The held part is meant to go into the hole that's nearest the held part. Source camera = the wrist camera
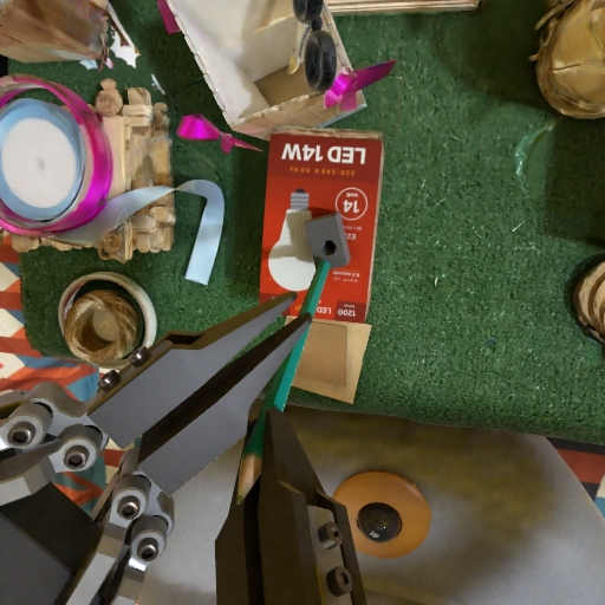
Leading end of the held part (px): [324, 265]
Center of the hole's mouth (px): [328, 247]
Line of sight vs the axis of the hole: 10.7°
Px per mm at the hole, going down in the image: 1.7
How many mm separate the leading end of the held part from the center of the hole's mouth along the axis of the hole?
Unclear from nearly end-on: about 0 to 26 mm. A look from the side would settle it.
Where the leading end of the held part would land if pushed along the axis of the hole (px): [325, 263]
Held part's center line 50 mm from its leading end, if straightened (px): [310, 283]
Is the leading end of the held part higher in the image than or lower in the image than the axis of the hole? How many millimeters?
Lower, 9 mm
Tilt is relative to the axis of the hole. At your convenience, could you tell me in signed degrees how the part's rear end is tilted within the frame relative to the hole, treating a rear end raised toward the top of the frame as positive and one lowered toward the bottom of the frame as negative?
-10.3°
